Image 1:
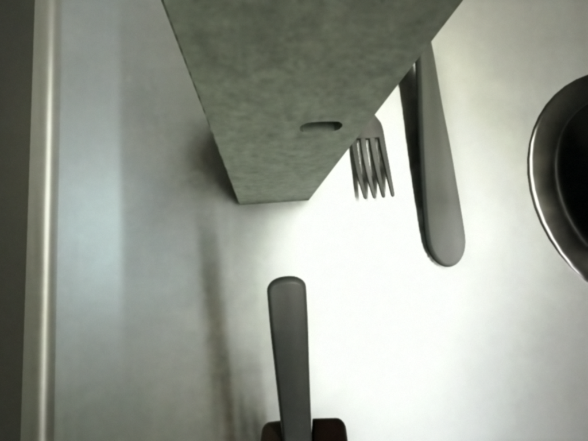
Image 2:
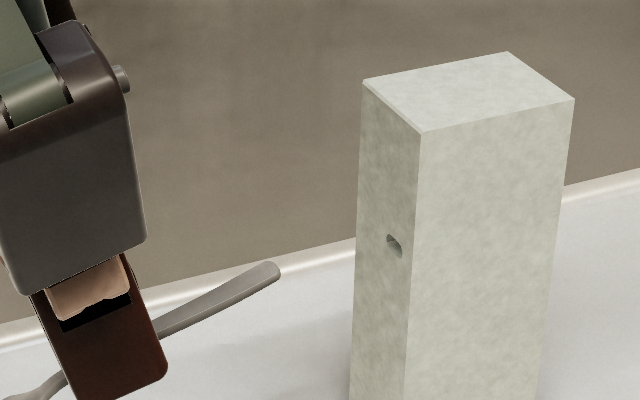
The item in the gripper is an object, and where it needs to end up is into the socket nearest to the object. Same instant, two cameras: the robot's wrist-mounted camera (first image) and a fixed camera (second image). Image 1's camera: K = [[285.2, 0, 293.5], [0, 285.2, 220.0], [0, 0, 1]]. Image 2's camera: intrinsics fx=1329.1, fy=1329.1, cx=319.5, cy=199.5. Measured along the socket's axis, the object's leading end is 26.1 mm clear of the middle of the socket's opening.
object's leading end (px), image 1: [285, 277]
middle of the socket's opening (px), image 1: [320, 127]
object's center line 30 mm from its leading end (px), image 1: [295, 421]
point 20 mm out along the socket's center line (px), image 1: [333, 236]
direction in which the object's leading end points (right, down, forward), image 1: [-0.06, -0.98, -0.17]
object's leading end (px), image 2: [278, 267]
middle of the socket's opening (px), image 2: [394, 246]
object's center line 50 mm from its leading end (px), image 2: [86, 370]
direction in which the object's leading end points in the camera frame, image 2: [0.86, -0.46, 0.21]
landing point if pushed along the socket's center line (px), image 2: [376, 242]
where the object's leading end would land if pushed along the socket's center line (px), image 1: [273, 138]

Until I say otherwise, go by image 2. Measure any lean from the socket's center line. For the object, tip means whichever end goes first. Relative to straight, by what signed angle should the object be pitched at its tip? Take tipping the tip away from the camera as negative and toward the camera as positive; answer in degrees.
-11°

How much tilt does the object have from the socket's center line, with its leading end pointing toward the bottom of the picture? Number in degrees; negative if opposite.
-14

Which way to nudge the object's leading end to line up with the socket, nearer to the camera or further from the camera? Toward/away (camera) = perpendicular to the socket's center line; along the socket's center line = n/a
nearer

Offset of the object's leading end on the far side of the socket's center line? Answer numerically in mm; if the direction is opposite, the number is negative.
9.2

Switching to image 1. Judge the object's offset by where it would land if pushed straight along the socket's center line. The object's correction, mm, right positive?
9.0 mm

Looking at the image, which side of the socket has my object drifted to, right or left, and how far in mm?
Left, 9.0 mm

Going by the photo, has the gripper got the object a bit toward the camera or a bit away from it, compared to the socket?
A bit away from the camera, 2.5 mm.

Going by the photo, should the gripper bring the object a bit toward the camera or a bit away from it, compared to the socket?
A bit toward the camera, 2.5 mm.

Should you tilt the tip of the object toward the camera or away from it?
away

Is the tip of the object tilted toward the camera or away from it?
toward
